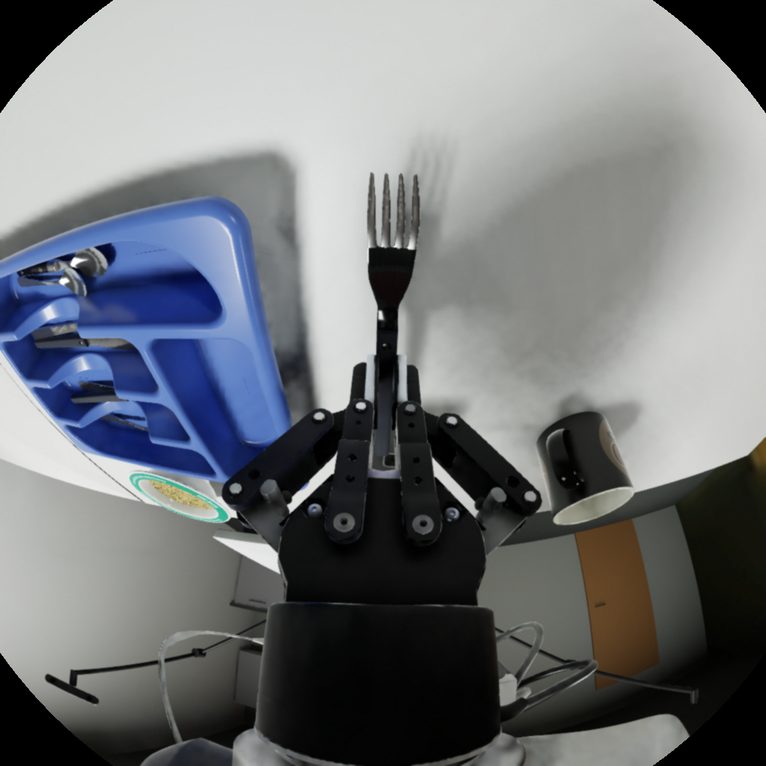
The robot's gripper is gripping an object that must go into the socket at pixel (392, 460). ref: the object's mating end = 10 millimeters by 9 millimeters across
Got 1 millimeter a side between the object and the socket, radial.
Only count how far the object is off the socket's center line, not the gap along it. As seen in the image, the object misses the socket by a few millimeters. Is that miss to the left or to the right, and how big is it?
To the left, 8.1 mm

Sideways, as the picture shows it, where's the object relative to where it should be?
Too far left

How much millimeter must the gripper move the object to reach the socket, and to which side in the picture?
8.1 mm to the right

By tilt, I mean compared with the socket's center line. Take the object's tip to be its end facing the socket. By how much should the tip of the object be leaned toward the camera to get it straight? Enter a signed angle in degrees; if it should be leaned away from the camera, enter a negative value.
-4°

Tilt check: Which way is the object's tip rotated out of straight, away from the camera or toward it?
The tip is rotated 4° toward the camera.

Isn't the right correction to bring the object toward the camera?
No

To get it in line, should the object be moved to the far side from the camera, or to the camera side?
To the far side from the camera, 1.9 mm.

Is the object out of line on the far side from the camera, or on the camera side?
On the camera side, 1.9 mm.
